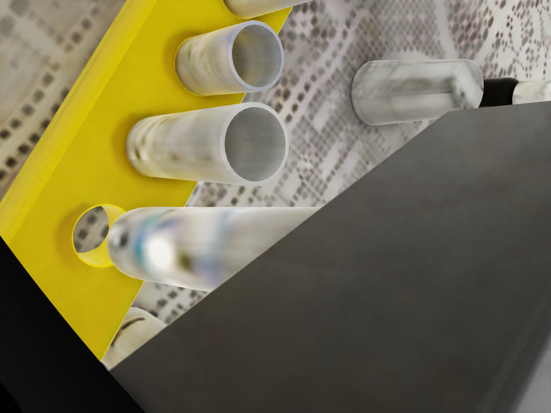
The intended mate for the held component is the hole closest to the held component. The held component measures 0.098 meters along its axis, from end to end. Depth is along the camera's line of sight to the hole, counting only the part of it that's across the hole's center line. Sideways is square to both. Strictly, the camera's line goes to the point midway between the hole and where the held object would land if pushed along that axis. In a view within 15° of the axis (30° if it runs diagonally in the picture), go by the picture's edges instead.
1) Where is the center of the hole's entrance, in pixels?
(104,235)

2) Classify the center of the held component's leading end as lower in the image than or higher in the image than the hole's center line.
higher

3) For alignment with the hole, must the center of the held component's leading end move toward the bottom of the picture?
yes

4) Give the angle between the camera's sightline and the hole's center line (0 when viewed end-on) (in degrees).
23 degrees

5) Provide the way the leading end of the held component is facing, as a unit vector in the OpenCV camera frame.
[-0.75, -0.01, 0.66]

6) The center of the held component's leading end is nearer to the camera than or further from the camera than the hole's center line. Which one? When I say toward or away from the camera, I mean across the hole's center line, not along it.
nearer

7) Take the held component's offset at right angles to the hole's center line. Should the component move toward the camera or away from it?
away

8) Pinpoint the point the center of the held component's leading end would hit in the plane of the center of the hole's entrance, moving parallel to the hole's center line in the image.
(93,226)

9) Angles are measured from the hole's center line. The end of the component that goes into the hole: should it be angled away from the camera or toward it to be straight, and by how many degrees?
Away from the camera, 7°

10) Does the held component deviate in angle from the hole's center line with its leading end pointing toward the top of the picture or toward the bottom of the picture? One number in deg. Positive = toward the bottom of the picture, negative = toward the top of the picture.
10

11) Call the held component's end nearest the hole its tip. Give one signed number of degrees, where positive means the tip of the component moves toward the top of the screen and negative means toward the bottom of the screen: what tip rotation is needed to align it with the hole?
10

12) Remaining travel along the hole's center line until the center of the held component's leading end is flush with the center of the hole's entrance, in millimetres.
23 mm

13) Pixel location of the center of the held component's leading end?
(129,241)

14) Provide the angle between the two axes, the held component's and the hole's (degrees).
12 degrees
